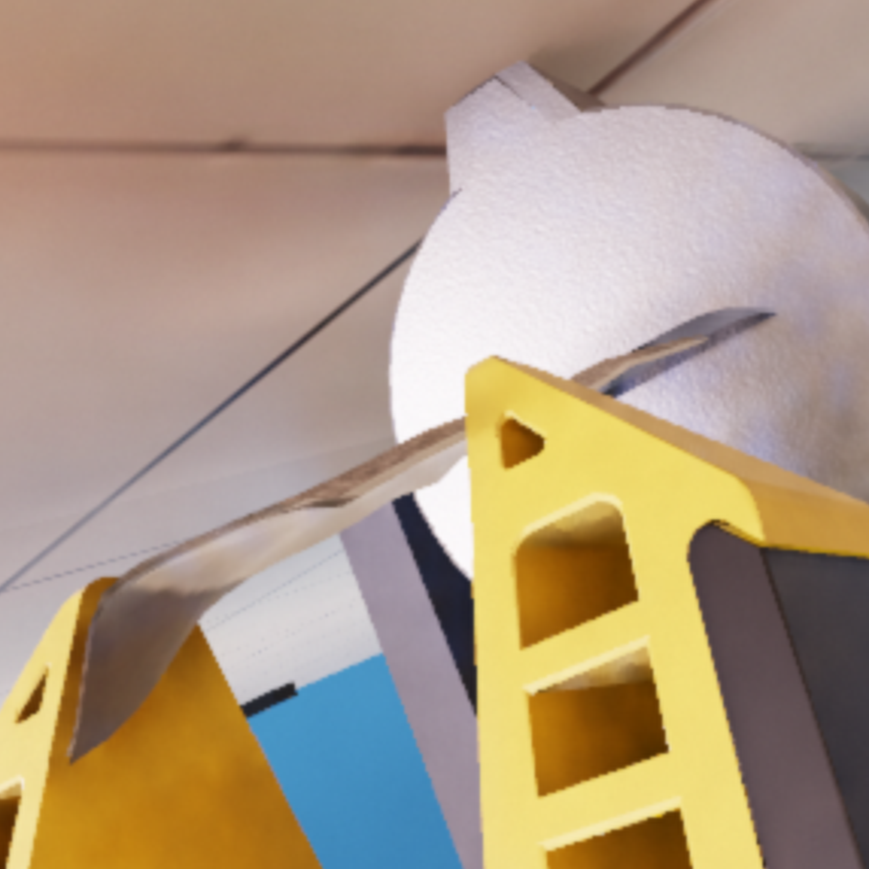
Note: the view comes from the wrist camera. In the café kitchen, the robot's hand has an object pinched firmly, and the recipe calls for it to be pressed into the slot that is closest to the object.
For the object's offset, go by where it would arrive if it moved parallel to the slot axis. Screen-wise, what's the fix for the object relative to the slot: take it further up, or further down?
Take it further up on the screen.

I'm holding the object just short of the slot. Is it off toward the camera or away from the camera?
It's off away from the camera.

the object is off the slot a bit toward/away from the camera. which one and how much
away, 8 mm

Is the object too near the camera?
No

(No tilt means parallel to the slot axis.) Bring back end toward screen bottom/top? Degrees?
Toward screen top, 8°

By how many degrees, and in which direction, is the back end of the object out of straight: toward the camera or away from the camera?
3°, toward the camera
